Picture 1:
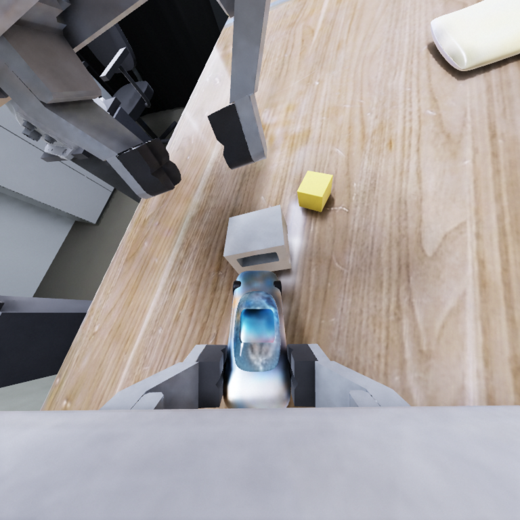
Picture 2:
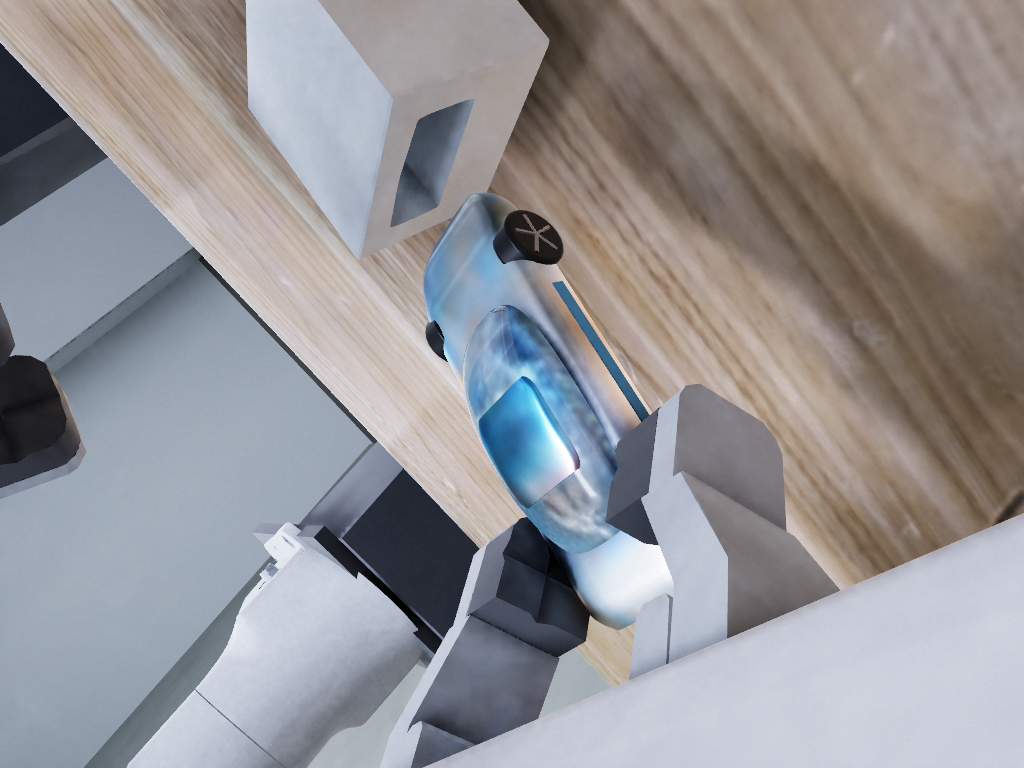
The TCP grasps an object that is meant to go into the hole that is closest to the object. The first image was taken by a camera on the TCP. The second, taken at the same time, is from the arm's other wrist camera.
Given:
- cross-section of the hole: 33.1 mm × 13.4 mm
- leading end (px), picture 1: (257, 270)
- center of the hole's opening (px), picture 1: (257, 259)
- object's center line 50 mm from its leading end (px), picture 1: (257, 343)
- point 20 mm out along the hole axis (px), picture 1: (257, 282)
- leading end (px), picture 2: (450, 224)
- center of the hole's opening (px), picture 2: (427, 168)
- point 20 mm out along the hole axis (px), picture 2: (488, 248)
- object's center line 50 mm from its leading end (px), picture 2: (587, 456)
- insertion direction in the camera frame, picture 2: [-0.58, -0.79, 0.16]
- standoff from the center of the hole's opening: 13.0 mm
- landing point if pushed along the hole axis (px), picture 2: (410, 172)
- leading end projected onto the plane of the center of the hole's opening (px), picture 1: (257, 256)

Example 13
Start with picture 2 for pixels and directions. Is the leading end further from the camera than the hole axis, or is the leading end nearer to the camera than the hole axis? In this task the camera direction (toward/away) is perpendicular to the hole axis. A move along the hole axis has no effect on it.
nearer

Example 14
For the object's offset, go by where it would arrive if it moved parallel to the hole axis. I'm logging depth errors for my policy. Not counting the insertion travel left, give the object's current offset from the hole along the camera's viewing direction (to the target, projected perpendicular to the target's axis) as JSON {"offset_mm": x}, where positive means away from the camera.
{"offset_mm": -3.3}

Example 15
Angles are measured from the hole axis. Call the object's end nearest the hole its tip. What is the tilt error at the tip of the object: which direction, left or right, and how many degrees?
Right, 5.4°

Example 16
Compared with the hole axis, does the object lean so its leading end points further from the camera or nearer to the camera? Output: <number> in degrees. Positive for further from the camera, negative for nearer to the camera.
7.4

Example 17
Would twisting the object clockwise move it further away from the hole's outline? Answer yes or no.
Yes
